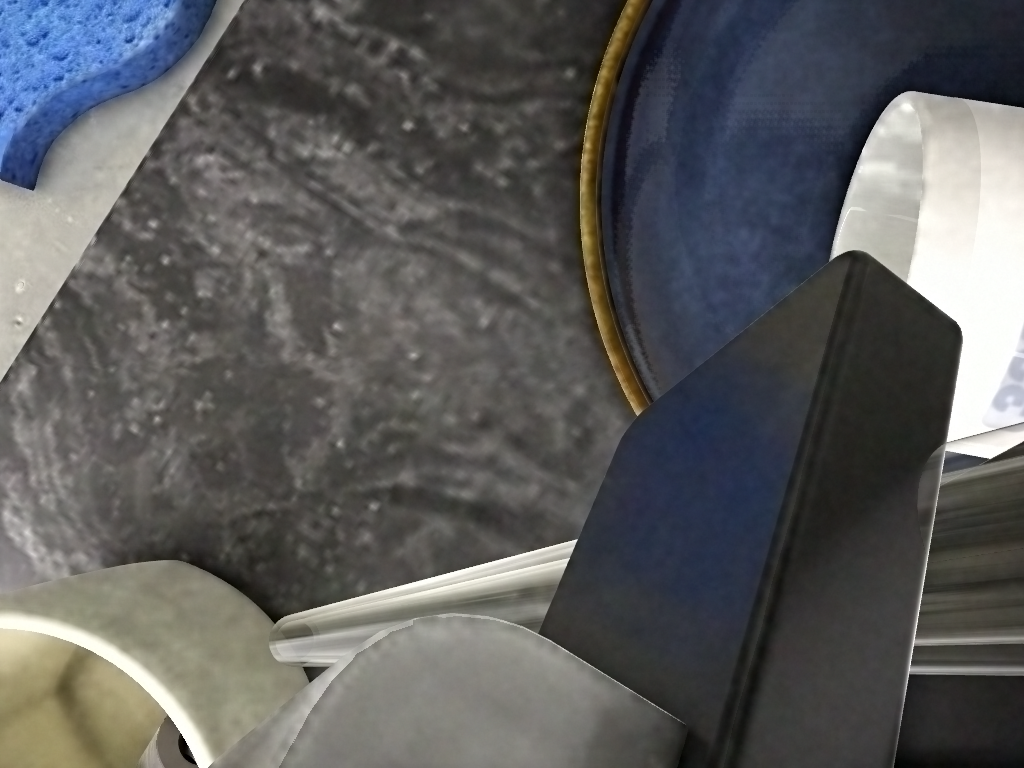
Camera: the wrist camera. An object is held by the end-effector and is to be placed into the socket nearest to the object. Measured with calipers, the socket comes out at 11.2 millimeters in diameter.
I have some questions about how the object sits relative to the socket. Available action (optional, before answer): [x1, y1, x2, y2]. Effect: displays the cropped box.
[80, 428, 420, 768]
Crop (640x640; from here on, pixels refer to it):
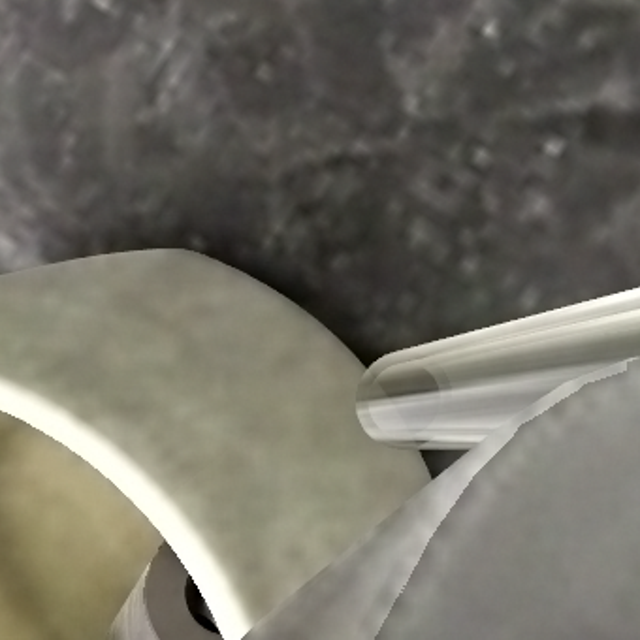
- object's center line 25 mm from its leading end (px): (445, 394)
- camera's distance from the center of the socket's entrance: 29.8 cm
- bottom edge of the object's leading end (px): (396, 448)
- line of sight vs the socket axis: 18°
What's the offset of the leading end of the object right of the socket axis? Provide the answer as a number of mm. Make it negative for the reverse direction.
+4.5
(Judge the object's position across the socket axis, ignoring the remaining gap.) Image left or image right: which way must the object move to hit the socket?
Image left
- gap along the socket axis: 69.5 mm
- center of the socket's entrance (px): (229, 590)
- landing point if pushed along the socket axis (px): (266, 575)
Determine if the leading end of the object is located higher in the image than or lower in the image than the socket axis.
higher
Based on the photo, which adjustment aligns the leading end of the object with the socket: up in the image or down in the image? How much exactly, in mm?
2.4 mm down
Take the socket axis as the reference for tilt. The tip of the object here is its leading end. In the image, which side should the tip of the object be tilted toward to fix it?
Left
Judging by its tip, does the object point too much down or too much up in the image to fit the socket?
up
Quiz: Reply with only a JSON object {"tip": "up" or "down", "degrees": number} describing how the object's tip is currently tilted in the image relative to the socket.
{"tip": "up", "degrees": 18}
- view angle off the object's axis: 9°
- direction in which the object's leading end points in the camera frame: [-0.33, 0.23, 0.92]
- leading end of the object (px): (404, 399)
